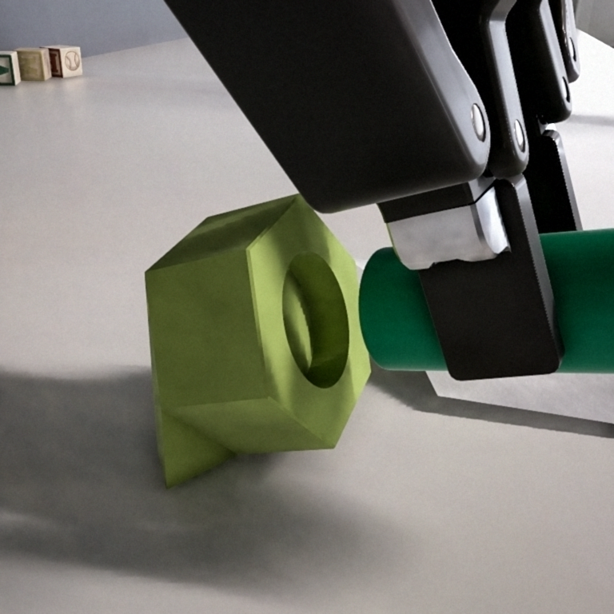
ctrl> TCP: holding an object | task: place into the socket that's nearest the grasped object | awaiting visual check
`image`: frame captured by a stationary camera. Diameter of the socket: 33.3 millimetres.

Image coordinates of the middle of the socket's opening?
(318,319)

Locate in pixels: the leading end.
(384,308)

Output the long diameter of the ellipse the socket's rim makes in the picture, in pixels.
138

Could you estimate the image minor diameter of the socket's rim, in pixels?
64

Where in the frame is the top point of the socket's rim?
(307,250)

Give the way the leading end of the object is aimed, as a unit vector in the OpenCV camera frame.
[-0.85, 0.03, 0.53]

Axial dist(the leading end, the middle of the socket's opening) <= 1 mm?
no

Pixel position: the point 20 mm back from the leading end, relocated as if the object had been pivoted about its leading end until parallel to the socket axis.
(467,295)

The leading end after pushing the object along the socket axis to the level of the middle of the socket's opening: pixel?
(326,317)

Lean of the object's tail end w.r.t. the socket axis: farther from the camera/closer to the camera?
closer

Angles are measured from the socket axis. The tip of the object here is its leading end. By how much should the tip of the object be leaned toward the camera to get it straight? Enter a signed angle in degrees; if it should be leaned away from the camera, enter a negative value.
4°

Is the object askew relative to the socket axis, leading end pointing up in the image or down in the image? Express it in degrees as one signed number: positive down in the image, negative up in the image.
-6

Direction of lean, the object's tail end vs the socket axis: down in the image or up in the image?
down

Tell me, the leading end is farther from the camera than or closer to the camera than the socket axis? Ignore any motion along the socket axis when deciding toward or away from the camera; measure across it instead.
farther

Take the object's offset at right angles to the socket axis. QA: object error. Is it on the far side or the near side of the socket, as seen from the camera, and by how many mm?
Far side, 5 mm
